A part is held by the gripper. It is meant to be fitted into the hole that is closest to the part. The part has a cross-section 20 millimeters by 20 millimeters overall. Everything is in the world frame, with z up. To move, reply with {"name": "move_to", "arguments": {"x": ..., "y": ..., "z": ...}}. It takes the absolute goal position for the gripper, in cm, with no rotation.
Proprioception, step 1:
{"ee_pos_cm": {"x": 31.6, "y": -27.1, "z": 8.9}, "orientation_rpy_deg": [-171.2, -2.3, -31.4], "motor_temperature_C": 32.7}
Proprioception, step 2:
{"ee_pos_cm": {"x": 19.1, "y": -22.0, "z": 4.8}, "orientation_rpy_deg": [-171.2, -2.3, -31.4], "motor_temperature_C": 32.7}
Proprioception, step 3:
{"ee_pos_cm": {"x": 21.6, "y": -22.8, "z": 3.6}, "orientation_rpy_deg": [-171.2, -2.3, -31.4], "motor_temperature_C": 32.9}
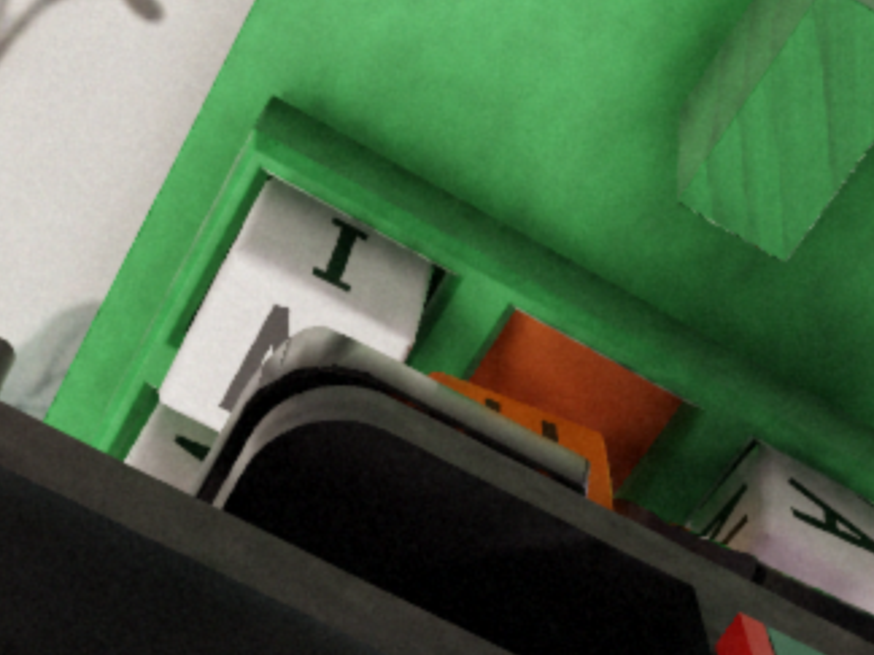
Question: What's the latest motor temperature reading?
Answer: 32.9 C
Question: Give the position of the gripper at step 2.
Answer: {"x": 19.1, "y": -22.0, "z": 4.8}
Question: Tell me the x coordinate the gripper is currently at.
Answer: 21.6 cm
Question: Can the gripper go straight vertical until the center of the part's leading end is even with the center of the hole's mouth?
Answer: {"name": "move_to", "arguments": {"x": 21.6, "y": -22.8, "z": 2.8}}
